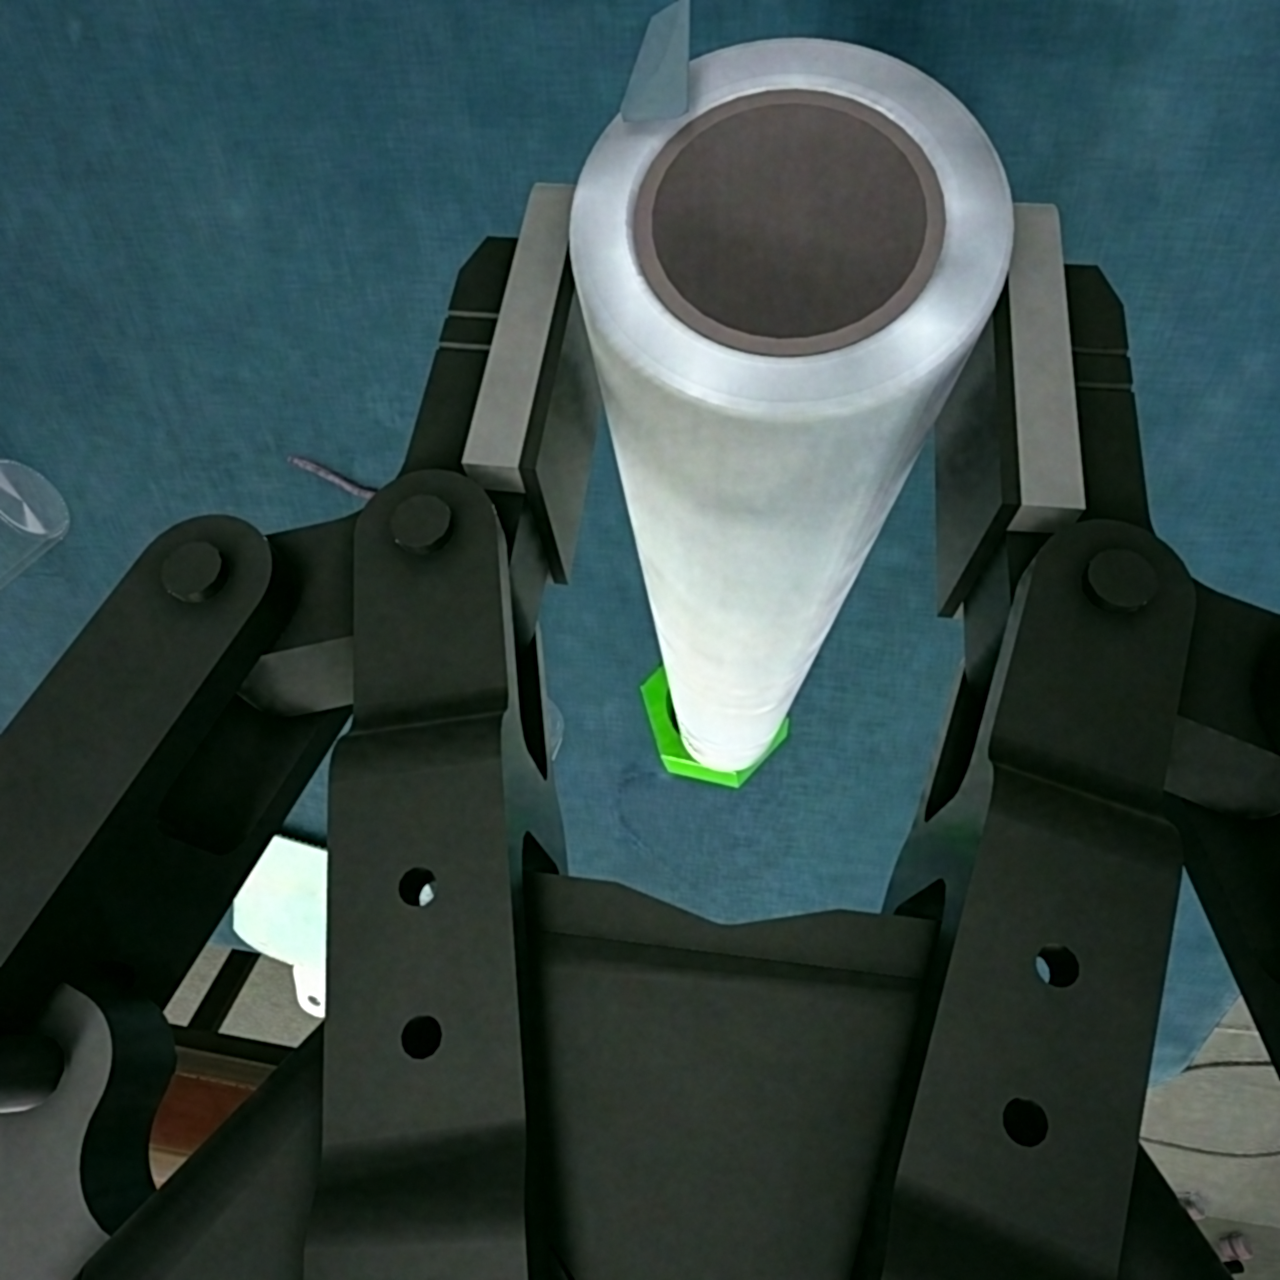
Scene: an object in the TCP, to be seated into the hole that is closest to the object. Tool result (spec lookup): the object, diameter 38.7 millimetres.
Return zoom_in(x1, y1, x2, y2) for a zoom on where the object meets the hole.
zoom_in(600, 560, 930, 890)
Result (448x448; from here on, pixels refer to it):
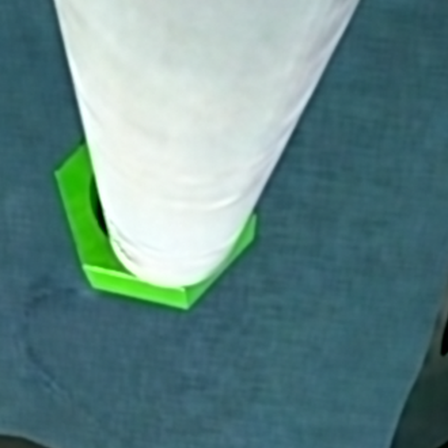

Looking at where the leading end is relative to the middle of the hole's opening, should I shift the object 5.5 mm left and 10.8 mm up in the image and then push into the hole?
Not yet. Swing the object's tail end 3° left and 5° up in the image, pivoting on its leading end. Then make that move, and slide it straight in.

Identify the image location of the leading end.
[172, 223]

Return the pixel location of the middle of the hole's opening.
[153, 192]

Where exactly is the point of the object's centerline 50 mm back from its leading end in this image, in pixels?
[175, 195]

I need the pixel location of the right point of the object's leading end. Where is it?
[236, 221]

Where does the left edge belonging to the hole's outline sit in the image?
[89, 194]

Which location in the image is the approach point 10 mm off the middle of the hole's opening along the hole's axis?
[152, 183]

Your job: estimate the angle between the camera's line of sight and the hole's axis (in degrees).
15°

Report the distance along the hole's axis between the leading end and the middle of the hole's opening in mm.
Unclear from nearly end-on: probably 0 to 24 mm. A side view would settle it.

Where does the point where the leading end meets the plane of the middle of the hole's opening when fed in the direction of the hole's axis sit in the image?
[172, 226]
